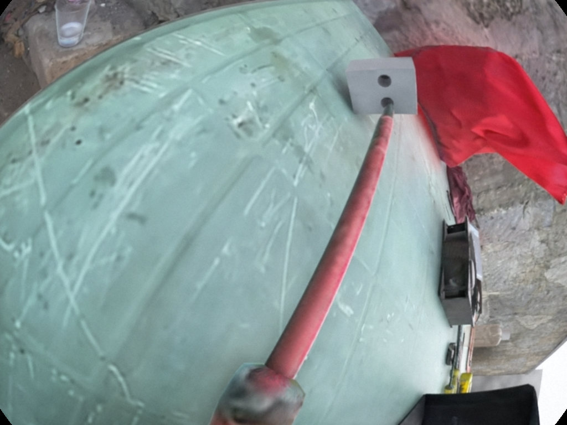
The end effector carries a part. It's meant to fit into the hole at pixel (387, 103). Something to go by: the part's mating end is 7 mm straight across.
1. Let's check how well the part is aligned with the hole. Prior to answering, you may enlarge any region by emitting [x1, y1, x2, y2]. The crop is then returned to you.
[340, 60, 440, 160]
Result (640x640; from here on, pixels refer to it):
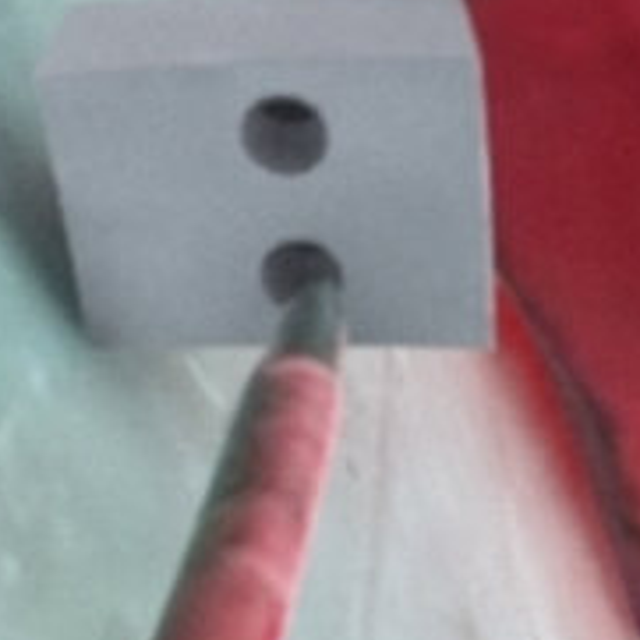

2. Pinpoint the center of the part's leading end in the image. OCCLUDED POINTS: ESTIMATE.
(323, 292)

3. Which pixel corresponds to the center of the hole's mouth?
(301, 277)

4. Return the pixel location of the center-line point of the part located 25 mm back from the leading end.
(287, 413)

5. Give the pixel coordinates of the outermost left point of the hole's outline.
(259, 273)

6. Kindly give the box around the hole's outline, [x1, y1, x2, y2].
[259, 239, 343, 315]

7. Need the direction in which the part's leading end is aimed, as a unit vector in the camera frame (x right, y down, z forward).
[0.46, -0.73, 0.50]

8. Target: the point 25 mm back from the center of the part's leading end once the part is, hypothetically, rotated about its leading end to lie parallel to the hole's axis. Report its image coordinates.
(316, 426)

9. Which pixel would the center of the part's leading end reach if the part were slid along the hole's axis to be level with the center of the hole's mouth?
(325, 215)

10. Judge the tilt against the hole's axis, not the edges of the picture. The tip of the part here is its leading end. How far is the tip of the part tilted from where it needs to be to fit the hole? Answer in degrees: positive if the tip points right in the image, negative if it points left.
+5.8°

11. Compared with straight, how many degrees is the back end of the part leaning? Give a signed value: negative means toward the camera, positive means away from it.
-1.8°

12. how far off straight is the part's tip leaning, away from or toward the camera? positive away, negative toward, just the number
+1.8°

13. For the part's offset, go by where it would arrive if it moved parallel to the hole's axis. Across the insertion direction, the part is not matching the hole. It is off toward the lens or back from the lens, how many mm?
Toward the lens, 8 mm.

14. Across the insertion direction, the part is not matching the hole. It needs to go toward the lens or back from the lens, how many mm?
Back from the lens, 8 mm.
